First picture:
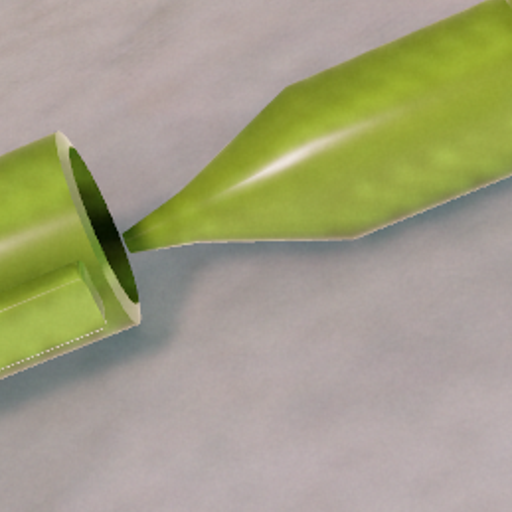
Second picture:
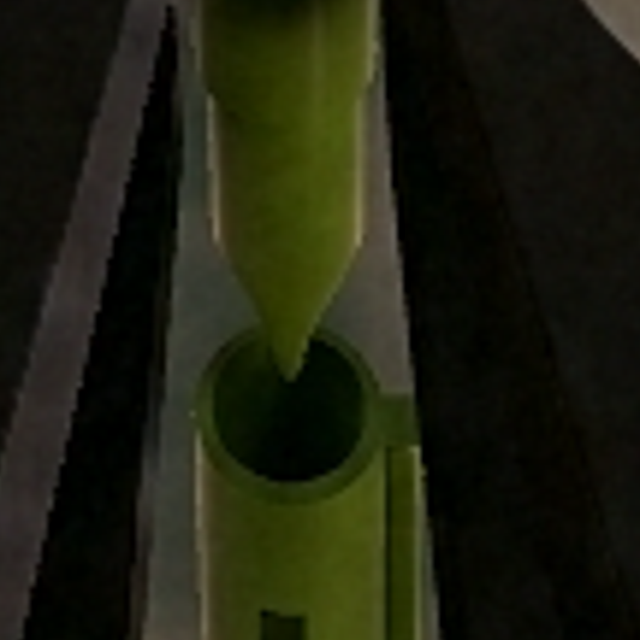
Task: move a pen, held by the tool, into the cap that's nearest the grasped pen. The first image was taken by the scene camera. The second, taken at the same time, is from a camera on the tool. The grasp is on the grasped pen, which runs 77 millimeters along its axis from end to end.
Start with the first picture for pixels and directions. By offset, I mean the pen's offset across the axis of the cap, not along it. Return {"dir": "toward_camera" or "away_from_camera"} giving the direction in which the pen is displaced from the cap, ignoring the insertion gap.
{"dir": "away_from_camera"}
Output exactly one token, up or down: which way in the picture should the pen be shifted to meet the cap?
up
